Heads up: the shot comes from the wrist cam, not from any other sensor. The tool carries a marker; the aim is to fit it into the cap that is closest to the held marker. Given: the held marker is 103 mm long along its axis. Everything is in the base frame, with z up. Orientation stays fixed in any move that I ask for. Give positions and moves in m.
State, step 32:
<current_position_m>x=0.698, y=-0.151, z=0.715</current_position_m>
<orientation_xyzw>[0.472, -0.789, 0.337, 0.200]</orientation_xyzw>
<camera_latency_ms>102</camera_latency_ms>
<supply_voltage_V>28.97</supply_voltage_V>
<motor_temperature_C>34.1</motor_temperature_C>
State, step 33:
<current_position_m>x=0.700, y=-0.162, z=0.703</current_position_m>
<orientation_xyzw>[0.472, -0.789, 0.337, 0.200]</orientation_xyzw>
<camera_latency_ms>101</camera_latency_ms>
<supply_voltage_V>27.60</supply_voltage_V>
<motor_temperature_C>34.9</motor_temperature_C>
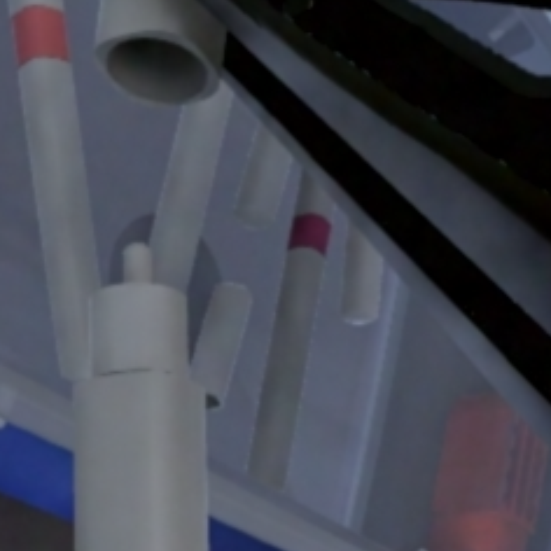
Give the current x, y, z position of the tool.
x=0.700, y=-0.162, z=0.703
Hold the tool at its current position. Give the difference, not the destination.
x=0.000, y=0.000, z=0.000
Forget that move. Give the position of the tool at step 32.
x=0.698, y=-0.151, z=0.715
